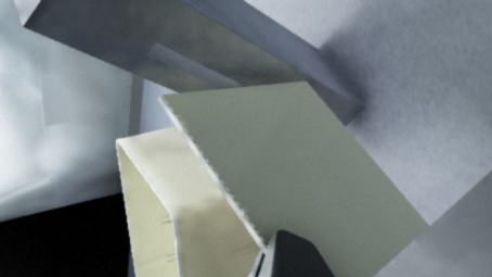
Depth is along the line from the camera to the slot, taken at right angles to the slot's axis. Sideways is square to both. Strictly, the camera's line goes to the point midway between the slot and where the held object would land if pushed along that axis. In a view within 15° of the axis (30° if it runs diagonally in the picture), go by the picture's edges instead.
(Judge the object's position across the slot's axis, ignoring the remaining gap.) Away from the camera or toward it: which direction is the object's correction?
Away from the camera.
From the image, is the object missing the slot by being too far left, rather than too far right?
No
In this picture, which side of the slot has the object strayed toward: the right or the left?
It has strayed toward the right.
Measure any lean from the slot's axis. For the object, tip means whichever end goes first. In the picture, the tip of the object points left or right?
left
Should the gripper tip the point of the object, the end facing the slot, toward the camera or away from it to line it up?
Away from it
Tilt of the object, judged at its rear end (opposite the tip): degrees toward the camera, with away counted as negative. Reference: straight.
-12°
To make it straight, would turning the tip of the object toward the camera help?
No
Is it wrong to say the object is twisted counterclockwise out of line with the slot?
No
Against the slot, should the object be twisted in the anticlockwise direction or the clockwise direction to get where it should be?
clockwise
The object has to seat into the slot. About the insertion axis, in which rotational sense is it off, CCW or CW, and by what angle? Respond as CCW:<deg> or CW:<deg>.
CCW:18
